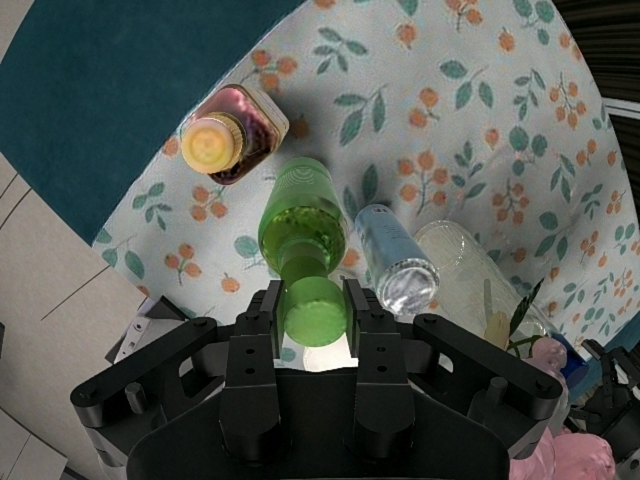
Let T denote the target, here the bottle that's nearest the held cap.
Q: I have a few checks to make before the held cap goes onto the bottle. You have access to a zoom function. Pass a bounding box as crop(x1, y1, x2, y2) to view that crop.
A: crop(250, 220, 380, 350)
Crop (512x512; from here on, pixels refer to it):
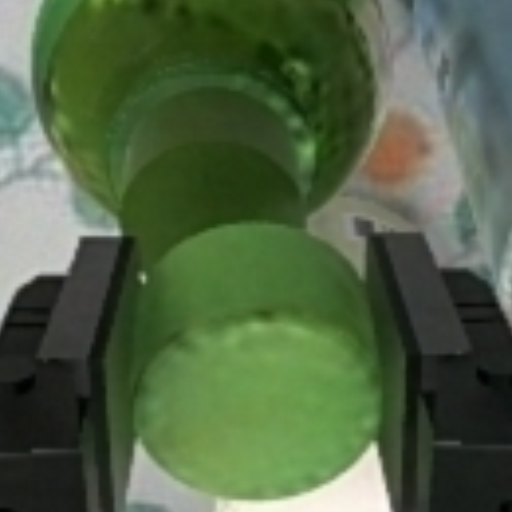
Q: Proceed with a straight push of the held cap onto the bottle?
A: No. Shift the held cap 0.005 m left. Then slide it straight on.
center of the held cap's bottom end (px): x=252, y=322
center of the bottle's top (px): x=212, y=223
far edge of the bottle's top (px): x=215, y=302
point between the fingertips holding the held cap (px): x=254, y=328
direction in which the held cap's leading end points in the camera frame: [-0.06, -0.42, 0.91]
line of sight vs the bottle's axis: 31°
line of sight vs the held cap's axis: 36°
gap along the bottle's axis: 0.024 m
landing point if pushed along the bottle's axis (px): x=247, y=224
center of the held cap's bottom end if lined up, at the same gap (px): x=213, y=321
